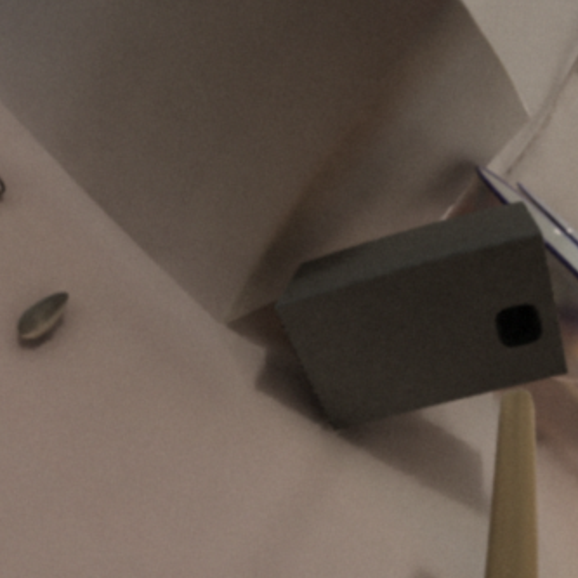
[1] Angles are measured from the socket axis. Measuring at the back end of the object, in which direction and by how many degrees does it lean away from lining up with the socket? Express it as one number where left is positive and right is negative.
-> +6.0°

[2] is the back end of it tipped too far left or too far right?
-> left

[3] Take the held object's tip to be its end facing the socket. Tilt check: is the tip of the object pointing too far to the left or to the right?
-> right

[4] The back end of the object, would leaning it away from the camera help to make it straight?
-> Yes

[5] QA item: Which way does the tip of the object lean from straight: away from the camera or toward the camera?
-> The tip leans 10.0° away from the camera.

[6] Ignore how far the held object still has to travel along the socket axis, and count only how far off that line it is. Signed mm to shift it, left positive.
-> -4.8 mm

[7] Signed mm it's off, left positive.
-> 4.8 mm

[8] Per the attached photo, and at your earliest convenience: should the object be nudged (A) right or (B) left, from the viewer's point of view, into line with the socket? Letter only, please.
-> A
